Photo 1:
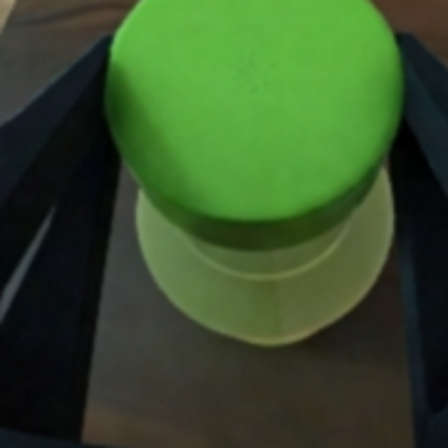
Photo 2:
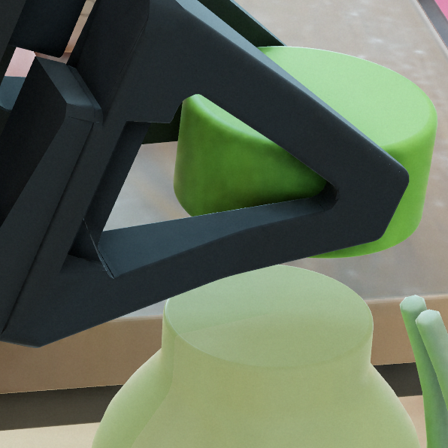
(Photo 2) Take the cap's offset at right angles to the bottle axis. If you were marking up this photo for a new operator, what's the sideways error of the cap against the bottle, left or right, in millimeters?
Right, 4 mm
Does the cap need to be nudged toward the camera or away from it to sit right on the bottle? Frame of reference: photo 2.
Toward it
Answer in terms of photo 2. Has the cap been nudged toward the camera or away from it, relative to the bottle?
Away from it
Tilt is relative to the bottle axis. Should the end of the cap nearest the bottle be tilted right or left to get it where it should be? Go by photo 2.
right
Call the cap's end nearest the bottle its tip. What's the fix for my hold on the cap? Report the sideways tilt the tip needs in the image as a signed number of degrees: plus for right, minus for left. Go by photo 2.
4°
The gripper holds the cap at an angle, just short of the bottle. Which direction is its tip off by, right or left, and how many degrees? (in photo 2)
Left, 4 degrees
